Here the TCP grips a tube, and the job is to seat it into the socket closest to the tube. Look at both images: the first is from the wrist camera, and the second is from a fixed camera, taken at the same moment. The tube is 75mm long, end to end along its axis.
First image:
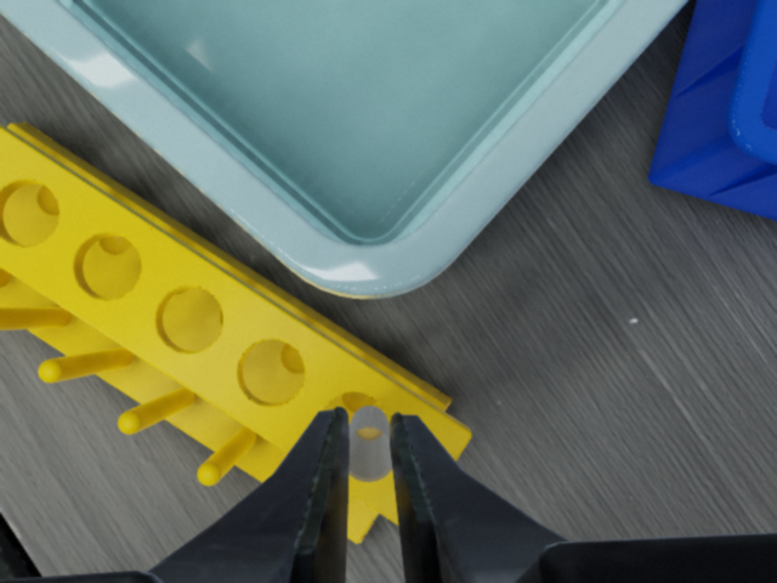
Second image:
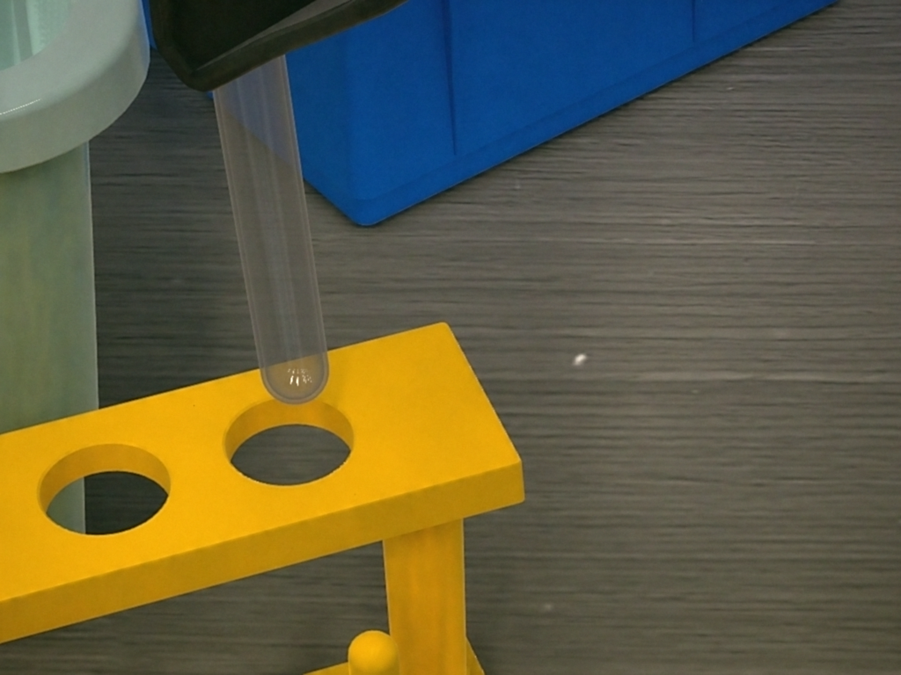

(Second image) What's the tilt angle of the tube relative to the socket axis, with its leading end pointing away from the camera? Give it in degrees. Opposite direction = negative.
-3
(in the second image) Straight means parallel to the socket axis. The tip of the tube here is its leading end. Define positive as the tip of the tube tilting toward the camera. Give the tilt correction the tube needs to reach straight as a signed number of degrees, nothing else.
-3
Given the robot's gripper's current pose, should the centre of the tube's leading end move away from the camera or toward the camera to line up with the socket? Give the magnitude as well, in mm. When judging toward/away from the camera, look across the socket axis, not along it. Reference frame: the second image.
toward, 5.1 mm
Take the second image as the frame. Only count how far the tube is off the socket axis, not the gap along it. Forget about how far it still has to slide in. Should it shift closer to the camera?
Yes
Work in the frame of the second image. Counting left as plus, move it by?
2.2 mm
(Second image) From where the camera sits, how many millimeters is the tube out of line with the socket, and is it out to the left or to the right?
2.2 mm, to the right
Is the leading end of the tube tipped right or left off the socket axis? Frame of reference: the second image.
right
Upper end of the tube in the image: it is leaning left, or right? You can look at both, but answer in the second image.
left
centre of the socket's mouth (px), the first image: (353, 426)
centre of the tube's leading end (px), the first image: (369, 422)
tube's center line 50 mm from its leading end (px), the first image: (369, 439)
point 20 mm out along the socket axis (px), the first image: (351, 437)
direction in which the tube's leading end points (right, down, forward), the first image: [-0.03, 0.11, 0.99]
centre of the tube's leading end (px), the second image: (299, 397)
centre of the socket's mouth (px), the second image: (289, 439)
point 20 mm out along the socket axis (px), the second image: (281, 349)
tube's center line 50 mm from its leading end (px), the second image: (261, 153)
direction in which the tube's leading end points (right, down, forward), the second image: [0.09, 0.78, 0.62]
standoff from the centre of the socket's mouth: 4.6 mm
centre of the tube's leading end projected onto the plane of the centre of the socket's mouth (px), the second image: (300, 417)
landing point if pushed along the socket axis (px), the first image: (369, 420)
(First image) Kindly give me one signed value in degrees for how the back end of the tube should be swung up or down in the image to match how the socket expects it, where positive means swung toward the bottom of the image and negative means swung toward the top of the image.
+5°
